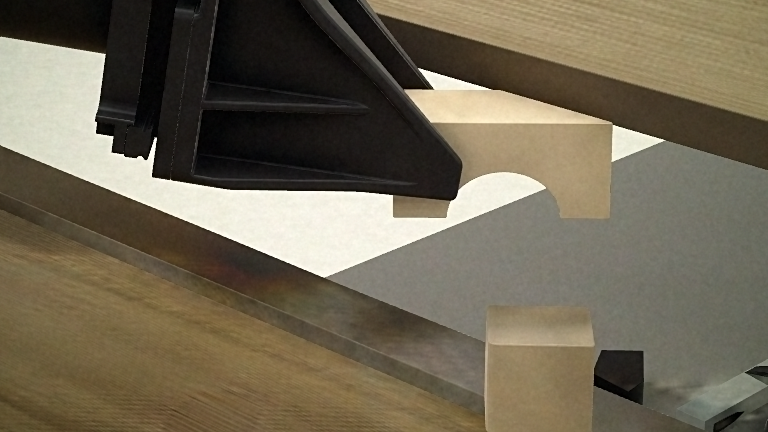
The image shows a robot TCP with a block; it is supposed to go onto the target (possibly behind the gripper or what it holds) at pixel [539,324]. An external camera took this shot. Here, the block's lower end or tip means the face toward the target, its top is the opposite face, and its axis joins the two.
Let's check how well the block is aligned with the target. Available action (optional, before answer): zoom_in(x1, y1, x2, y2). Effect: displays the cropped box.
zoom_in(310, 2, 740, 432)
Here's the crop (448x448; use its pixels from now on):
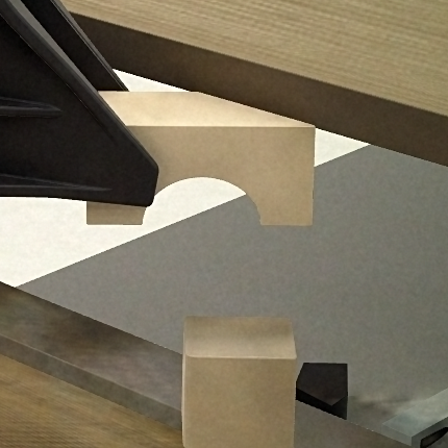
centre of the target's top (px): [239, 336]

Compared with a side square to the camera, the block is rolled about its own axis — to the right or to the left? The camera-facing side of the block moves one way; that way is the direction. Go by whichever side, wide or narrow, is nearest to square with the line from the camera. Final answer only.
right

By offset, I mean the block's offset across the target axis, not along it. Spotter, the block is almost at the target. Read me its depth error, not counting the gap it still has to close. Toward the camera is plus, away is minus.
-13 mm

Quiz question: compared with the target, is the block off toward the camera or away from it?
Away from it

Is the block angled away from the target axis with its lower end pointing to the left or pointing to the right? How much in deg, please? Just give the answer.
0°

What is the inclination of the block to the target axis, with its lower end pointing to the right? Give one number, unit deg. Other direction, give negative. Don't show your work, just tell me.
0
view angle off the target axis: 66°
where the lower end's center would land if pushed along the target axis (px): [195, 316]
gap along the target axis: 33 mm
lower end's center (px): [197, 206]
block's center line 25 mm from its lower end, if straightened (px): [200, 121]

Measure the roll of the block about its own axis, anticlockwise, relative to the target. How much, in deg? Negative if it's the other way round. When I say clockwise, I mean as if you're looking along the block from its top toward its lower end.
0
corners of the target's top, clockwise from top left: [182, 314], [291, 316], [297, 357], [184, 356]
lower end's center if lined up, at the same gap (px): [242, 224]
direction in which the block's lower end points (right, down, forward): [0.00, 0.93, 0.37]
